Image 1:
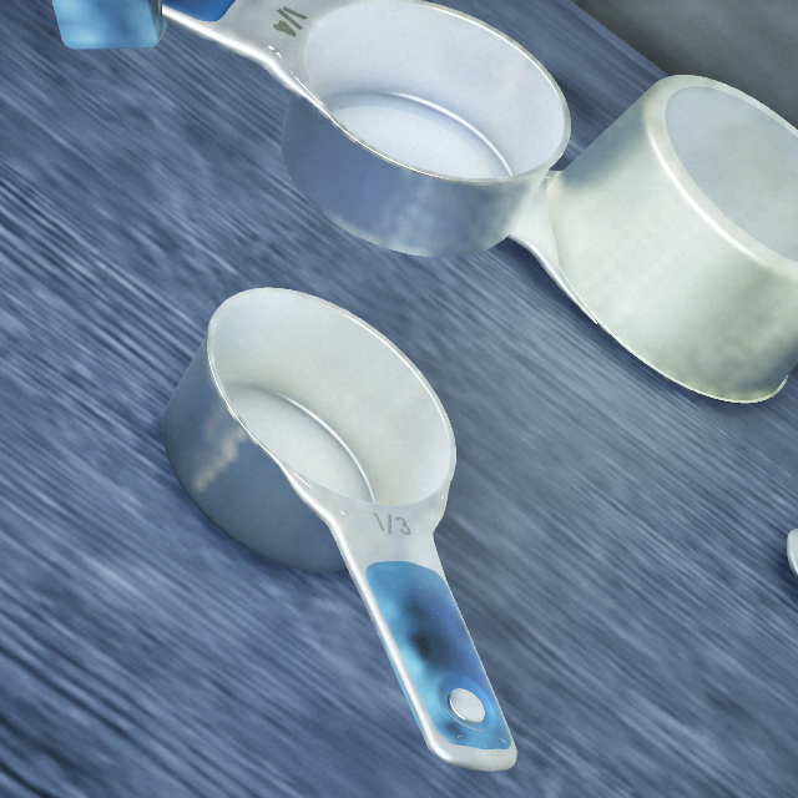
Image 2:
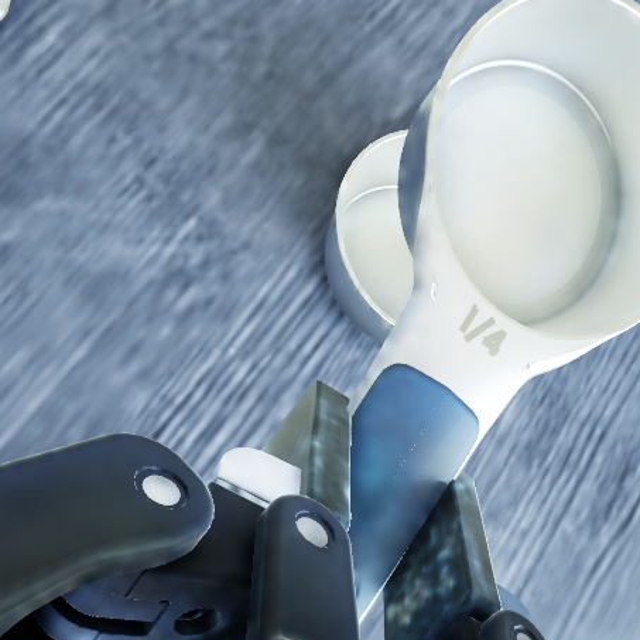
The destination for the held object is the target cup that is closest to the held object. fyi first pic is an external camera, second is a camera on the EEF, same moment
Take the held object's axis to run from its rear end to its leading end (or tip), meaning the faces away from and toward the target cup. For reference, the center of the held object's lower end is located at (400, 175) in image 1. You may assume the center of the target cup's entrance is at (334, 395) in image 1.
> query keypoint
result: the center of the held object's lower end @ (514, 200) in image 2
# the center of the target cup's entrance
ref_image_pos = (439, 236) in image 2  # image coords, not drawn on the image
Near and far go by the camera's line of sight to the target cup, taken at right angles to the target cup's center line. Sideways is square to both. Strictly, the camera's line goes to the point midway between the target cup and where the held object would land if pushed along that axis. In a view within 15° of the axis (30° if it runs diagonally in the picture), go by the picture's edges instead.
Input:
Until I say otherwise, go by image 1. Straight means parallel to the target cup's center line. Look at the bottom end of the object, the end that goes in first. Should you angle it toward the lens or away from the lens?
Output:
toward
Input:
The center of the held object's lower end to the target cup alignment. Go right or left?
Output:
right
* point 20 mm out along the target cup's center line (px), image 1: (380, 338)
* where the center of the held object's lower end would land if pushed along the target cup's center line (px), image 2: (411, 284)
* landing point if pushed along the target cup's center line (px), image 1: (265, 349)
